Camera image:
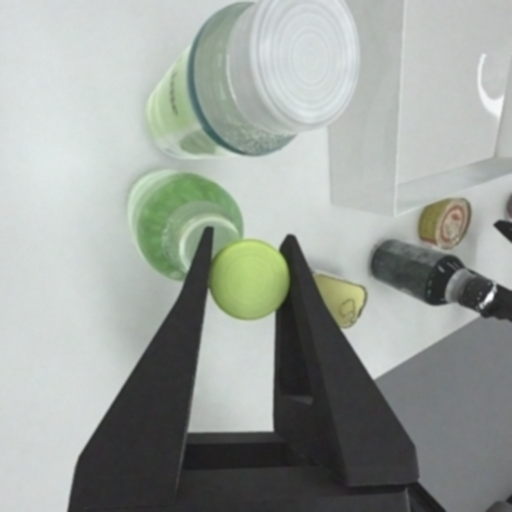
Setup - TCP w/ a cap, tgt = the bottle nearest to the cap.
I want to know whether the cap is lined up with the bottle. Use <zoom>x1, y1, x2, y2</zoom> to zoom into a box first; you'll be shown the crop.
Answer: <zoom>150, 190, 320, 360</zoom>
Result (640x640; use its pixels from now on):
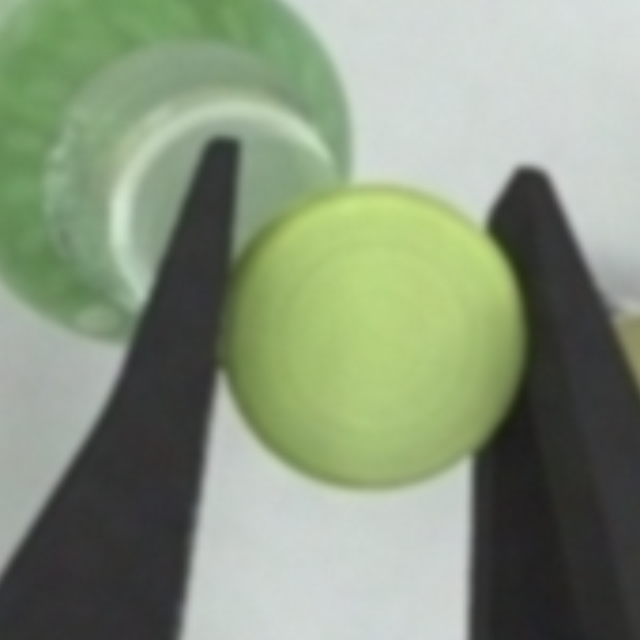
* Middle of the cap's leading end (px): [363, 328]
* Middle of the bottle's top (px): [258, 244]
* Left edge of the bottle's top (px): [148, 260]
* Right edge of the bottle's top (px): [359, 229]
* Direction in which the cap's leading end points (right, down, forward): [-0.15, -0.01, 0.99]
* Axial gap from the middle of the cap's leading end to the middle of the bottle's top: 19.1 mm
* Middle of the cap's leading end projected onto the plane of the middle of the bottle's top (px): [298, 272]
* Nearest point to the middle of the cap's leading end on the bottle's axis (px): [320, 298]
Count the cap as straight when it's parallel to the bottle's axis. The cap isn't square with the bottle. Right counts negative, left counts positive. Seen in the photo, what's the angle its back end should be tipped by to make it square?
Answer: -17°
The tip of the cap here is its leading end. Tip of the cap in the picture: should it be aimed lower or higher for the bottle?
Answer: higher
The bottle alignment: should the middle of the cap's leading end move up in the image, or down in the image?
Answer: Up
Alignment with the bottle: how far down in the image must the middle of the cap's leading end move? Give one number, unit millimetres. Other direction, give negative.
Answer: -4.3
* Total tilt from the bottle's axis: 25°
